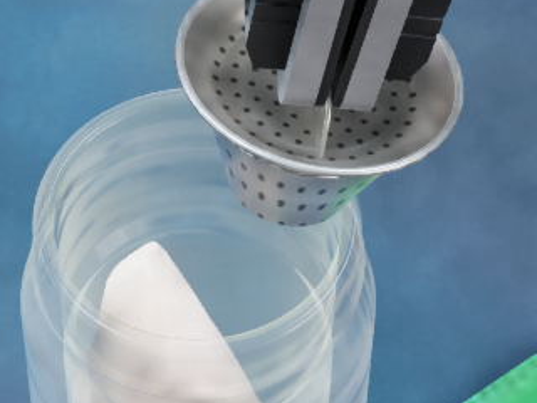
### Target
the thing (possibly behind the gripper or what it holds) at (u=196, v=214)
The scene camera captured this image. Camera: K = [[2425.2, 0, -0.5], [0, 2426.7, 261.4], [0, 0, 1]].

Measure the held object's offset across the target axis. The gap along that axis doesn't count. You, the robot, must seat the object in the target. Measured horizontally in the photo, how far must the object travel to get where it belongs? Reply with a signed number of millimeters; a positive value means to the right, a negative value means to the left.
-15.1 mm
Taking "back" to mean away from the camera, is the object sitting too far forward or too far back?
too far back
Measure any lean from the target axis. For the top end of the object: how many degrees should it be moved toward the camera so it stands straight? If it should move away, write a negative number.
+7.9°
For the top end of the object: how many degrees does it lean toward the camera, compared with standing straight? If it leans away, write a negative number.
-7.9°
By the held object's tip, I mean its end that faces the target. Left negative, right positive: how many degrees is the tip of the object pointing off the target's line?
-9.4°
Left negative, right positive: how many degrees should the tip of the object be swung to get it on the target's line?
9.4°
